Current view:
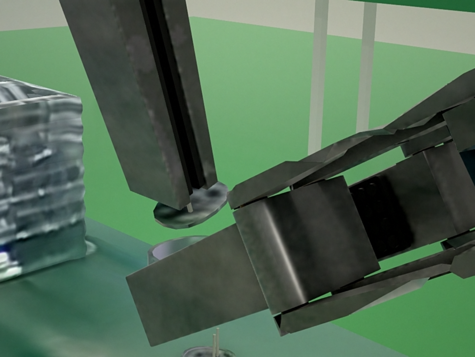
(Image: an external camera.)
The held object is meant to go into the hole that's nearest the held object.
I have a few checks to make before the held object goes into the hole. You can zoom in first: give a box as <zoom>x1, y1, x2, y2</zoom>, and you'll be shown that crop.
<zoom>130, 130, 280, 280</zoom>
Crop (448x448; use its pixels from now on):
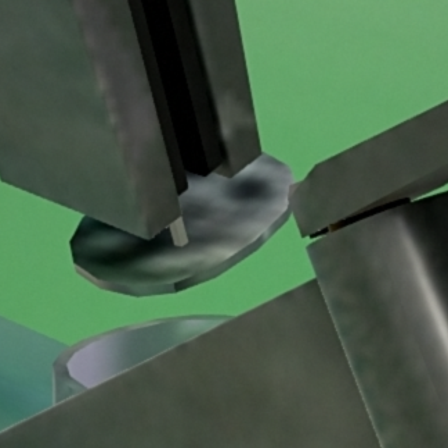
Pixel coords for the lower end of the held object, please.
x=185, y=223
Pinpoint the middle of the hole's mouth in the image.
x=185, y=360
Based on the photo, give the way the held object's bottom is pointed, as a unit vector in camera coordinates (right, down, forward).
[0.19, 0.83, 0.53]
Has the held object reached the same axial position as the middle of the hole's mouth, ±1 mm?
no
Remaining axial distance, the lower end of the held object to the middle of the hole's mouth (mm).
14.6 mm
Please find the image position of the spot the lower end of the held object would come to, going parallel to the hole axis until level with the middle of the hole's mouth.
x=184, y=360
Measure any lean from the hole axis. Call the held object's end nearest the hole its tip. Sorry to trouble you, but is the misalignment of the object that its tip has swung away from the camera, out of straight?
Yes
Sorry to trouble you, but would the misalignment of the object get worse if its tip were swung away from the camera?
Yes
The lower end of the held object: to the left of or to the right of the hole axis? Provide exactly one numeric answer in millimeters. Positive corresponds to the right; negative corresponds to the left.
-0.1
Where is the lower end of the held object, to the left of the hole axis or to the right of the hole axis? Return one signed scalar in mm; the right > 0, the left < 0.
-0.1
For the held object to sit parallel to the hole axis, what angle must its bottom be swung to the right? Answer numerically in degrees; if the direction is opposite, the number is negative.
-13.1
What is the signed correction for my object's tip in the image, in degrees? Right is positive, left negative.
-13.1°
